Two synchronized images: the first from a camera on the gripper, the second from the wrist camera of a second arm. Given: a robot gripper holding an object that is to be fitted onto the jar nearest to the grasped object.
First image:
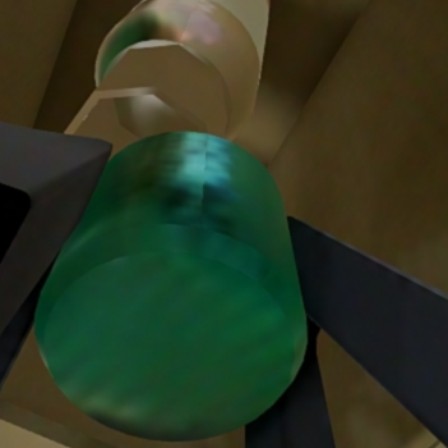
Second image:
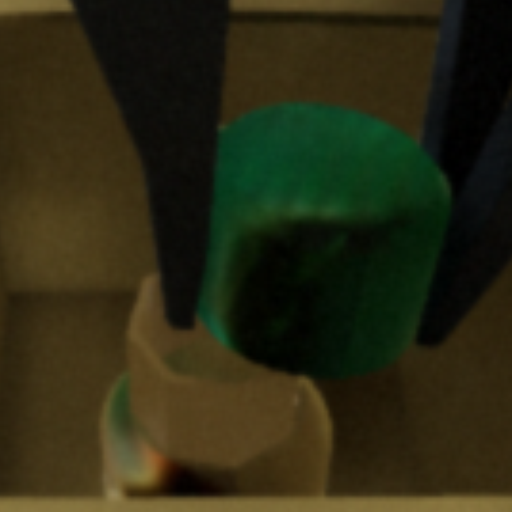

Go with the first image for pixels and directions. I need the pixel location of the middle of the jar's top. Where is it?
(139, 154)
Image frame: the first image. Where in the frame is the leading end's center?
(186, 220)
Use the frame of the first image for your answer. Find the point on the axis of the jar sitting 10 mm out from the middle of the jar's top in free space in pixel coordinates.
(120, 192)
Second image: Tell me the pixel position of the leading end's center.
(304, 297)
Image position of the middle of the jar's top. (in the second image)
(219, 318)
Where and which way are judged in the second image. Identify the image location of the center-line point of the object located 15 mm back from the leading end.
(323, 212)
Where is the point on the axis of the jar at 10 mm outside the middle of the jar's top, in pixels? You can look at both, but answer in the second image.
(222, 270)
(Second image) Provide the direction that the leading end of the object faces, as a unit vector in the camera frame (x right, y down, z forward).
[-0.08, 0.66, 0.75]
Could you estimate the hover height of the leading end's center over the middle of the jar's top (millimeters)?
7.1
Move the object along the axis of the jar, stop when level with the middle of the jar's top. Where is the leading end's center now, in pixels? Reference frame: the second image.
(300, 330)
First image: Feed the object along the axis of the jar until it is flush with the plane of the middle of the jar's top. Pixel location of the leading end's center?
(194, 191)
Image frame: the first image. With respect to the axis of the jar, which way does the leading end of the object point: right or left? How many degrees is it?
6° left
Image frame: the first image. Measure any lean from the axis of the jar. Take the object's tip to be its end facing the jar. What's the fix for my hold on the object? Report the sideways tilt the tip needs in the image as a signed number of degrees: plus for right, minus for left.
6°
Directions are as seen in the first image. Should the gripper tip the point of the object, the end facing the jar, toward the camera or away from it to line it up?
Toward the camera
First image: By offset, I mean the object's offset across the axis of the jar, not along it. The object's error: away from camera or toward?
Away from the camera.
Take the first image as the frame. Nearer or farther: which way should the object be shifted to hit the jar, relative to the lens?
Nearer
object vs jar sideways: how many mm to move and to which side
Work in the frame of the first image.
11.1 mm, left
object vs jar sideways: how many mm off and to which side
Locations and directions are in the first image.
11.1 mm, right
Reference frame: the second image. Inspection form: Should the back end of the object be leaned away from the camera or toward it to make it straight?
The back end should be leaned 7° toward the camera.
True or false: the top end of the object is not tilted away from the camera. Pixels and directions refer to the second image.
False
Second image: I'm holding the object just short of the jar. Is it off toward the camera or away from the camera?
It's off toward the camera.
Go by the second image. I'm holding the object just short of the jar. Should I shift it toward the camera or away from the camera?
I should shift it away from the camera.
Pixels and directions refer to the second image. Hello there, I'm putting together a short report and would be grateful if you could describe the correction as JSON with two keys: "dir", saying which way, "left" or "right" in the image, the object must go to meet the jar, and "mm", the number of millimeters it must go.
{"dir": "left", "mm": 11.6}
